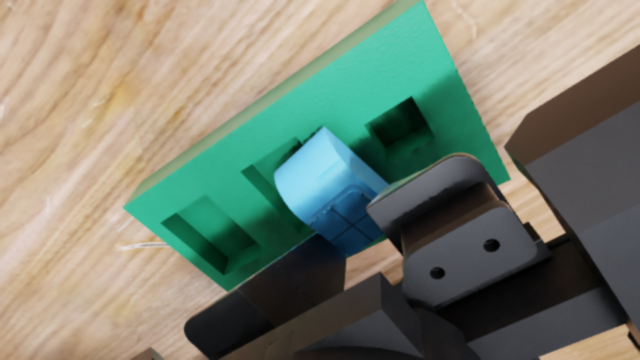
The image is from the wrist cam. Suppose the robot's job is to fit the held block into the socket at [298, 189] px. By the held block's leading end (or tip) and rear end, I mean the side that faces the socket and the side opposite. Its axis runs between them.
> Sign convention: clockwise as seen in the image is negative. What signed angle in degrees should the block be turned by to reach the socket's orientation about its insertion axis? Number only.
-10.5
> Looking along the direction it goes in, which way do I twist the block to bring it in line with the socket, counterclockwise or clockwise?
Twist it 10.5° clockwise.
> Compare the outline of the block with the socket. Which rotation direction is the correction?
Clockwise
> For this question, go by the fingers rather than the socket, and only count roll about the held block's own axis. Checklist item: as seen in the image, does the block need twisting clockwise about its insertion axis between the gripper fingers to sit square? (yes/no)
Yes
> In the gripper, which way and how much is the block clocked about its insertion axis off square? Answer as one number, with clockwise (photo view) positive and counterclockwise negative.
-6.0°
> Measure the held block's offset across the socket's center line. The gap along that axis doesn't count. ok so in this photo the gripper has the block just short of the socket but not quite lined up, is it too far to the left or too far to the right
too far to the right
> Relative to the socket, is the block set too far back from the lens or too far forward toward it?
Too far forward toward the lens, 13 mm.
